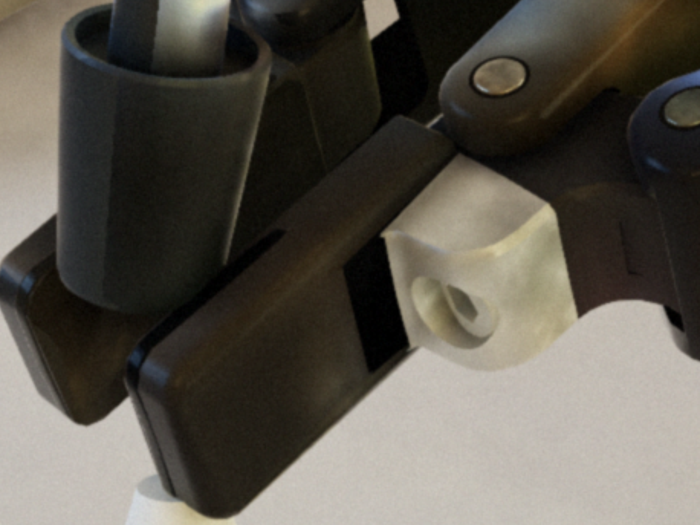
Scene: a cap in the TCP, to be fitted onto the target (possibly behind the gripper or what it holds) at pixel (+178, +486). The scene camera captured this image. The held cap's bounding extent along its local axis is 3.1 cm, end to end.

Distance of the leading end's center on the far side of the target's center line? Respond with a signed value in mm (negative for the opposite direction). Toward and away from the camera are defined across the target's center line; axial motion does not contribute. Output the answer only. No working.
0.5

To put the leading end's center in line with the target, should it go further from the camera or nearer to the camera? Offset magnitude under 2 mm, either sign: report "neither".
neither

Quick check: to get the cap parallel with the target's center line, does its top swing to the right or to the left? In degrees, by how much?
8° left

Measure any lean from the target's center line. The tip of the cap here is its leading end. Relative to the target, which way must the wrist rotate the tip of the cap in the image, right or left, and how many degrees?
Right, 8 degrees

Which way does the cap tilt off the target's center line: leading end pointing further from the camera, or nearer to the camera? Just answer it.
Further
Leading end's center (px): (138, 277)
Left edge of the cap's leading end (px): (55, 270)
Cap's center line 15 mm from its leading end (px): (156, 130)
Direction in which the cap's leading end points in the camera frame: [-0.12, 0.88, 0.45]
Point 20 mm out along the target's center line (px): (171, 285)
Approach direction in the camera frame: [0.03, 0.95, 0.31]
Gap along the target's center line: 20.7 mm
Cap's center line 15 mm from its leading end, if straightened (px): (132, 120)
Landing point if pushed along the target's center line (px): (146, 485)
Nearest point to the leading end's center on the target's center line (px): (171, 278)
